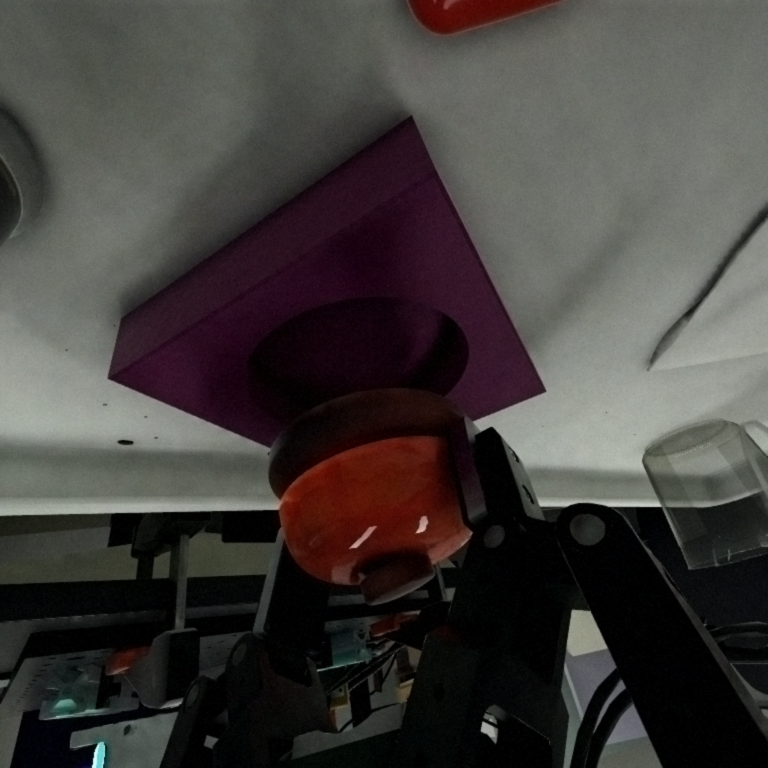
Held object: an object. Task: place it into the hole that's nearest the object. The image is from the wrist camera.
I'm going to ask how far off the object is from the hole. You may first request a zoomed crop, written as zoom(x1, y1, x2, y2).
zoom(100, 220, 540, 660)
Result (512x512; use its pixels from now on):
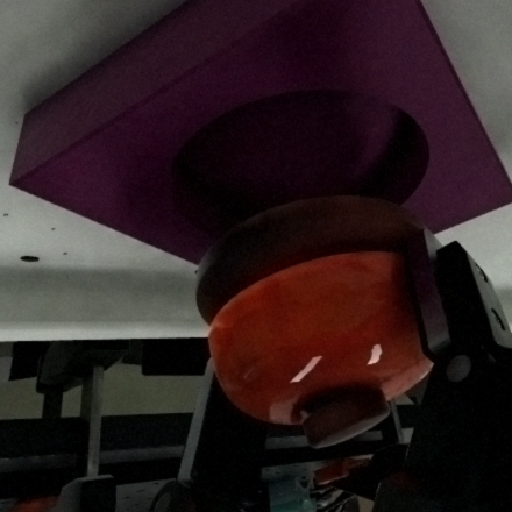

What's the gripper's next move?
Swing the object's back end 7° to the far side, pivoting on its leading end. Shift the object 20 mm to the near side. Then guide it straight in.
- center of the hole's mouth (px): (303, 184)
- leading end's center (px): (317, 273)
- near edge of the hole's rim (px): (287, 92)
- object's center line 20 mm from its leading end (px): (329, 333)
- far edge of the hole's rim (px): (313, 243)
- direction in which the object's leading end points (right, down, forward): [-0.19, -0.74, 0.65]
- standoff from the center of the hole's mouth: 19 mm
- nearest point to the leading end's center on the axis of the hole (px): (313, 241)
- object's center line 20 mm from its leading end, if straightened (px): (328, 337)
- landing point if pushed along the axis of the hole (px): (308, 219)
